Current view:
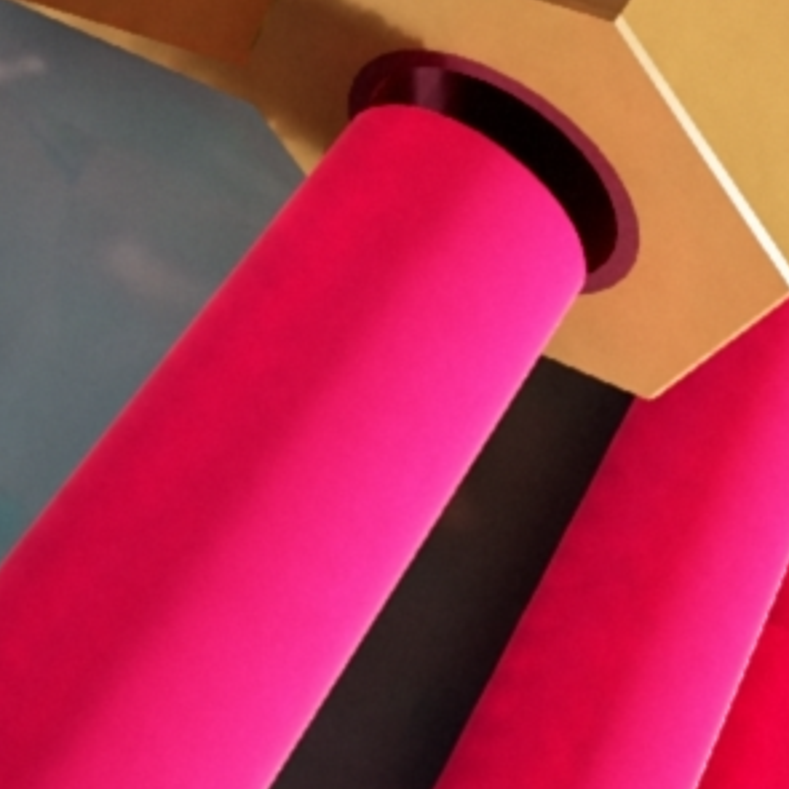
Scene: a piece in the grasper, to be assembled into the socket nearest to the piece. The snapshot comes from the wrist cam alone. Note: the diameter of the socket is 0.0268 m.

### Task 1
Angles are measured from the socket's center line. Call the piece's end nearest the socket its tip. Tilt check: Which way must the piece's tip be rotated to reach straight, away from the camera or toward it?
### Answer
The tip must be rotated 3° away from the camera.
